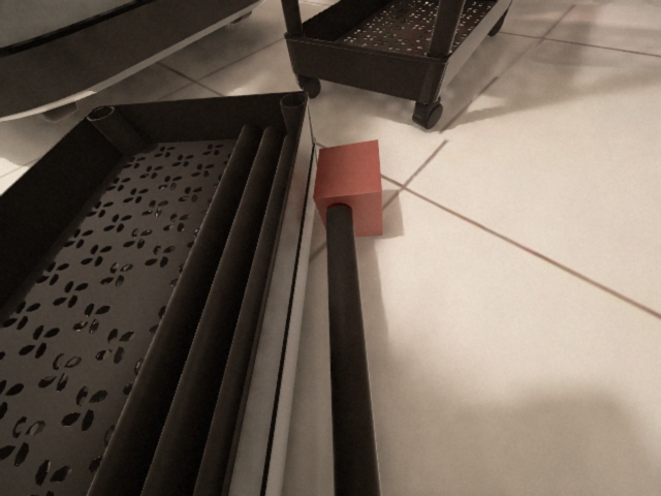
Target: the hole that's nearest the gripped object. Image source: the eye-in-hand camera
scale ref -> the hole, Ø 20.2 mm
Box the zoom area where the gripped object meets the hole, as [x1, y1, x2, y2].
[280, 170, 410, 300]
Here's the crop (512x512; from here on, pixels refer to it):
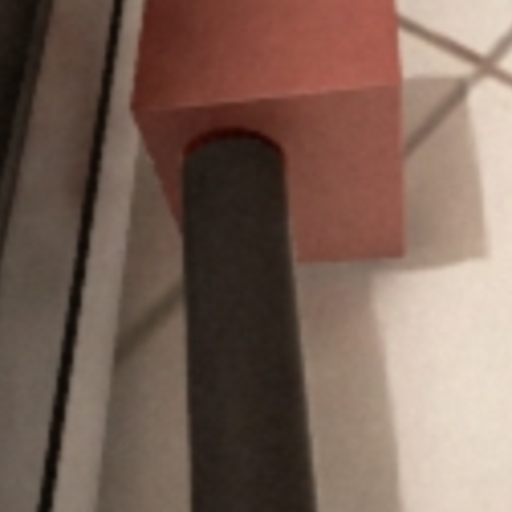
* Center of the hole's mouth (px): (233, 165)
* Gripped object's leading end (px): (232, 172)
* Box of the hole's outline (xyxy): [178, 127, 288, 198]
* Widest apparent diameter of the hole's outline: 109 px
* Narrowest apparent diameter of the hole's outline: 70 px
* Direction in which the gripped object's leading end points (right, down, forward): [-0.03, -0.87, 0.49]
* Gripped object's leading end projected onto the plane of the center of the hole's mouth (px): (234, 148)

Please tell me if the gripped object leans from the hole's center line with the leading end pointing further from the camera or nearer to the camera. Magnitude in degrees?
Nearer, 1°

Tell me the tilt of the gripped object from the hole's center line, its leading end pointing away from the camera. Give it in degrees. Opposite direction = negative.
-1

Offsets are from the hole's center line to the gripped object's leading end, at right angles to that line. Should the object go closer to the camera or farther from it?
Farther

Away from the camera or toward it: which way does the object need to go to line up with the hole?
away

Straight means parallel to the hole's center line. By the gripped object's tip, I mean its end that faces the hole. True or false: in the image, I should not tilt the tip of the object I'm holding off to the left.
True

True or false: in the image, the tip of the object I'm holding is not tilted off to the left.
False
